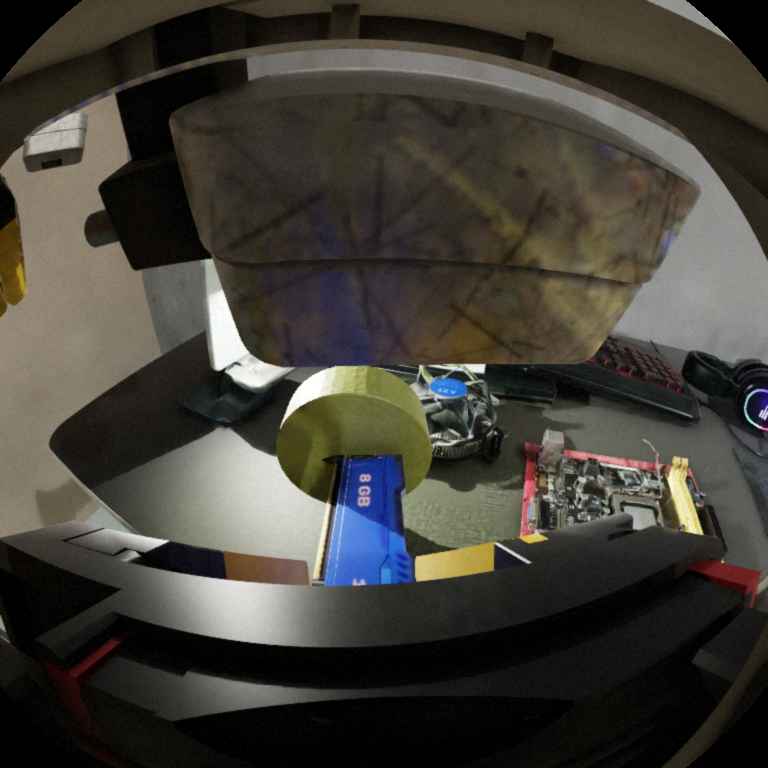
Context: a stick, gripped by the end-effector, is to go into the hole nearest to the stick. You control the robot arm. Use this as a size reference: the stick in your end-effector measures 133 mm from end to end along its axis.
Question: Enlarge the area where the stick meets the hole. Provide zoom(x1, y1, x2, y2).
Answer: zoom(280, 410, 550, 680)
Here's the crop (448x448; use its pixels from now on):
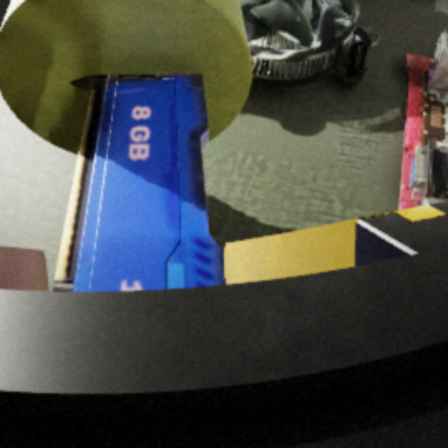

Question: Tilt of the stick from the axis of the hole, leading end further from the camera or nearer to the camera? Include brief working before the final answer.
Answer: Leading end at (147, 79)
50 mm back along its center line: (142, 191)
If it were straight, that would be at (144, 217)
The difference has a component of 22.8 px nearer to the camera
At about 2.3 px/mm, that's 22.8 / 2.3 = 9.9 mm
Its back end leans asin(9.9 / 50) = 11° that way, so its leading end points further from the camera
Answer: Further

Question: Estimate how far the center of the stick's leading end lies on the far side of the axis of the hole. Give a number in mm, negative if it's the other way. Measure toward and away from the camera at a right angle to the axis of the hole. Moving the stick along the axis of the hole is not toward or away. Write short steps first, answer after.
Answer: Leading end at (147, 79), hole at (121, 83)
Gap along the axis ≈ 6.0 mm
Pushed straight in, it lands at (147, 67)
Its miss has a component of 17.8 px nearer to the camera
Scale that way ≈ 2.29 px/mm
Offset = 17.8 / 2.29 = 7.8 mm
Answer: -7.8

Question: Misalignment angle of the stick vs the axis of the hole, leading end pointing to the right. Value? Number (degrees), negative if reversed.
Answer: 1

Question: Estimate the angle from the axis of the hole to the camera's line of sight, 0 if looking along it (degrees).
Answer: 44 deg

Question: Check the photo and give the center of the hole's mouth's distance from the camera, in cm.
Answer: 18.2 cm
